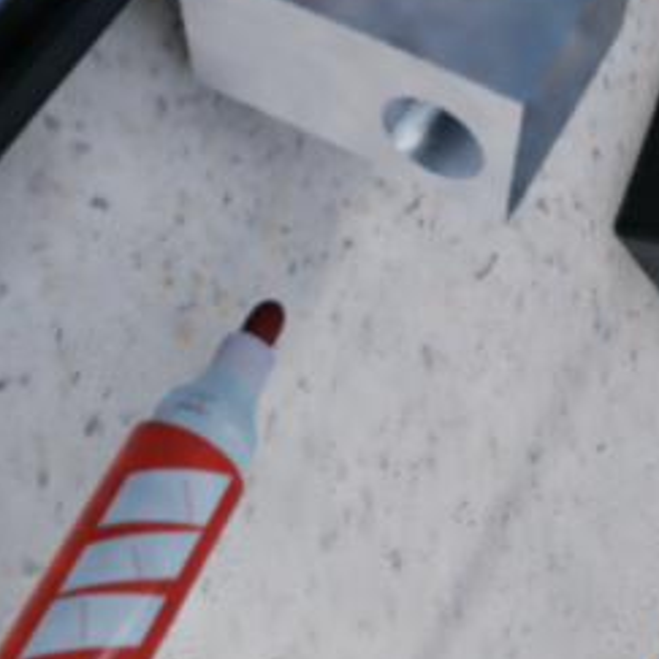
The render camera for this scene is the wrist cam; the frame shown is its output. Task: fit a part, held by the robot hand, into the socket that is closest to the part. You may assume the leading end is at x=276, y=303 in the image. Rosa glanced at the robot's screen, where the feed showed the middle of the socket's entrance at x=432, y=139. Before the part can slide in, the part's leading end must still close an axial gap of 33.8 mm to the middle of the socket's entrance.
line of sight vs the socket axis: 59°
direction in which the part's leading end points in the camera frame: [0.45, -0.74, 0.50]
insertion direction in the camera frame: [0.55, -0.79, 0.27]
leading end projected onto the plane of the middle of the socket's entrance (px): x=404, y=114
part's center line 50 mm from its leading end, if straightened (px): x=50, y=632
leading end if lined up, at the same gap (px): x=306, y=329

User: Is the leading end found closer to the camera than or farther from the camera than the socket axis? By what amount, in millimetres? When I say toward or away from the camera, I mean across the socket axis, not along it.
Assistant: closer, 1.4 mm

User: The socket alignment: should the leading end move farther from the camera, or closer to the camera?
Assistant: farther

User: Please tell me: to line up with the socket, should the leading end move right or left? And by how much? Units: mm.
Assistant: right, 5.0 mm

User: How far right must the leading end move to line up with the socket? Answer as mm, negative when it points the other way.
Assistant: 5.0

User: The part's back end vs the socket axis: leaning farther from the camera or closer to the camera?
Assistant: closer

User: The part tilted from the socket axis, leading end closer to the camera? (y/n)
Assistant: no

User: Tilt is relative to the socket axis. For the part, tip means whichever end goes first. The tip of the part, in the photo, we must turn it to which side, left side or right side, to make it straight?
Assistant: right
